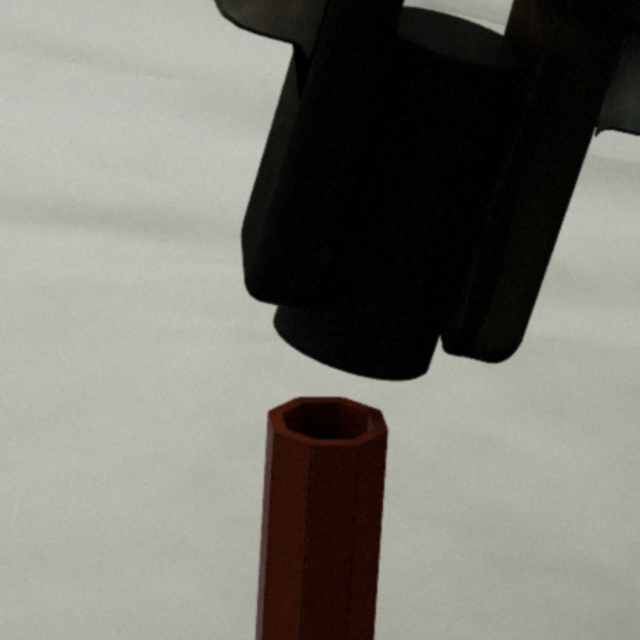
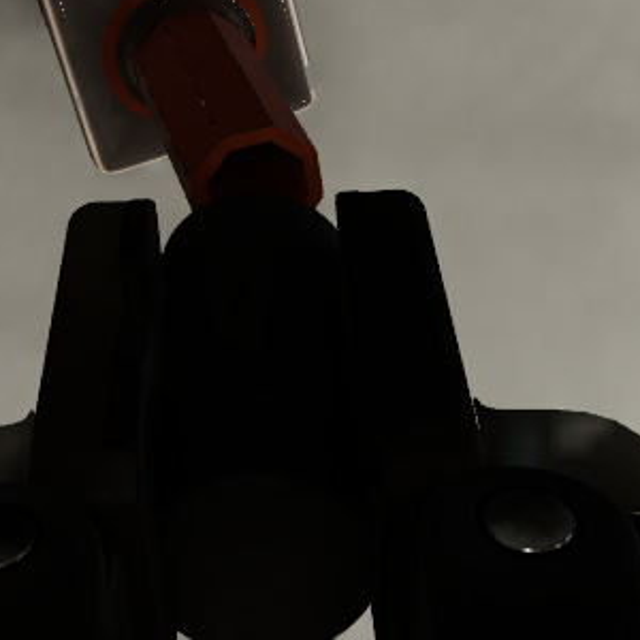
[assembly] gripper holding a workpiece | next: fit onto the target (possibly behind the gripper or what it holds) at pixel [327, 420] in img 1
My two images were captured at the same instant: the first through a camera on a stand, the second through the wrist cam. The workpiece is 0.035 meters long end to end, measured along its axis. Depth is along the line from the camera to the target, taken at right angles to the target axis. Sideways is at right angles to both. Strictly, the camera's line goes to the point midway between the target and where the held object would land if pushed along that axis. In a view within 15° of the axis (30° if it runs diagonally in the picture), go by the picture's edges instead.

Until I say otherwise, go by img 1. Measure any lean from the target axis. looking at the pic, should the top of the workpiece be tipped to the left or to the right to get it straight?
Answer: left
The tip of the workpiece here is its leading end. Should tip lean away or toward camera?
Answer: away
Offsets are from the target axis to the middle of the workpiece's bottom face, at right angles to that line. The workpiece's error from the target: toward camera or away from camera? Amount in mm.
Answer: Away from camera, 4 mm.
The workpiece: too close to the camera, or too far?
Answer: Too far
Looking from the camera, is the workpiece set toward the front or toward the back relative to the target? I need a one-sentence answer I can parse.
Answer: It is set toward the back.
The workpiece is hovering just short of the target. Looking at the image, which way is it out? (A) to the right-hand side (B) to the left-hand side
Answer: A
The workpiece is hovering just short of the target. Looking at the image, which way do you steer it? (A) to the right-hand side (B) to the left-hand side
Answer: B
